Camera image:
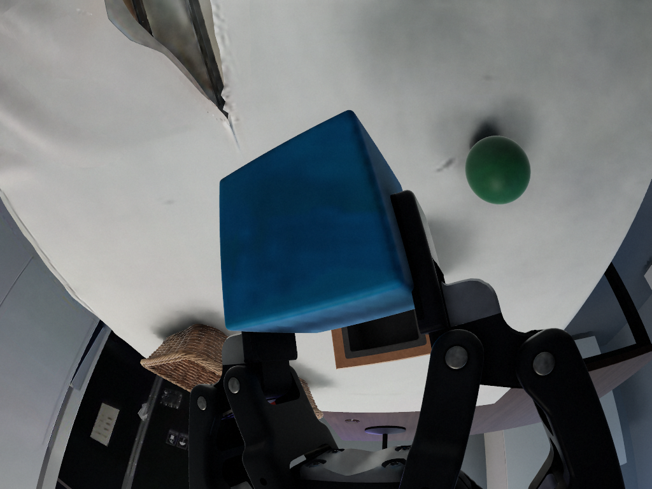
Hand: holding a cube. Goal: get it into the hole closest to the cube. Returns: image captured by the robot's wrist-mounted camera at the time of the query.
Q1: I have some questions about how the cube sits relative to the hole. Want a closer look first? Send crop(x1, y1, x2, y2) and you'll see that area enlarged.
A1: crop(230, 60, 560, 390)
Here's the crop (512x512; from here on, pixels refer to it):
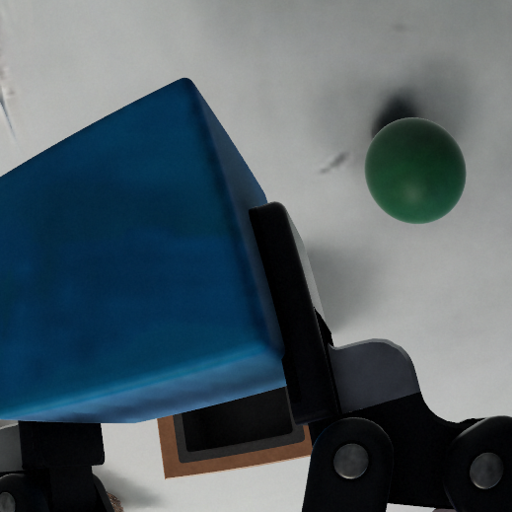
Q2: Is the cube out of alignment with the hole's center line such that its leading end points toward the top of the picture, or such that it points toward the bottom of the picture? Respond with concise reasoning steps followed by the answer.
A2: Leading end at [199, 308]
30 mm back along its center line: [142, 276]
If it were straight, that would be at [141, 271]
The difference has a component of 4.0 px toward the bottom of the picture
At about 5.0 px/mm, that's 4.0 / 5.0 = 0.8 mm
Its rear end leans asin(0.8 / 30) = 2° that way, so its leading end points toward the top of the picture
Final answer: up
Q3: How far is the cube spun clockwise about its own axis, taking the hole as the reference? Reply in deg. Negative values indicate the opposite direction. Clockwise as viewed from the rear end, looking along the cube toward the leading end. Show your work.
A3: Across its leading end, its midline runs from [180, 224] to [220, 404]
Matched to the hole, that would run from [183, 223] to [217, 404]
So it's rolled about 2° counterclockwise
Final answer: -2
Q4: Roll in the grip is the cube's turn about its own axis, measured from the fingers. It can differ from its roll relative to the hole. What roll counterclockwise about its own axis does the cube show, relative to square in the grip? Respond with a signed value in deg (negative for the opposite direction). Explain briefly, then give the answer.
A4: Across its leading end, its midline runs from [180, 224] to [220, 404]
Square in the fingers, that would run from [182, 223] to [218, 404]
So it's rolled about 1° counterclockwise
Final answer: 1
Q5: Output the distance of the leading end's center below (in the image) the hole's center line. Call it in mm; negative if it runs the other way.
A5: -21.0
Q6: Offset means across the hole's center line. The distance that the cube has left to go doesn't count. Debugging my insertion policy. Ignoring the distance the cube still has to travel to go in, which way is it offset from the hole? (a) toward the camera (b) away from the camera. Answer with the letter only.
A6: a
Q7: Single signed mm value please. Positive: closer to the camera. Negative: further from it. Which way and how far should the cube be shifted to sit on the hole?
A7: -21.7
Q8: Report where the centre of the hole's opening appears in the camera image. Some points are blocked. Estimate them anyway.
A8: [229, 389]
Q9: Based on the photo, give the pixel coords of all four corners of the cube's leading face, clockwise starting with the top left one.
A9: [105, 255], [264, 191], [319, 376], [132, 424]
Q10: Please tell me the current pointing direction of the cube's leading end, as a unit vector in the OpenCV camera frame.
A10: [0.47, 0.25, 0.84]
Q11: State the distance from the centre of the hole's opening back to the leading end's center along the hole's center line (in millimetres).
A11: 105.4 mm
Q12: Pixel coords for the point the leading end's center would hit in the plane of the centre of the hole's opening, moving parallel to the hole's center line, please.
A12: [287, 364]
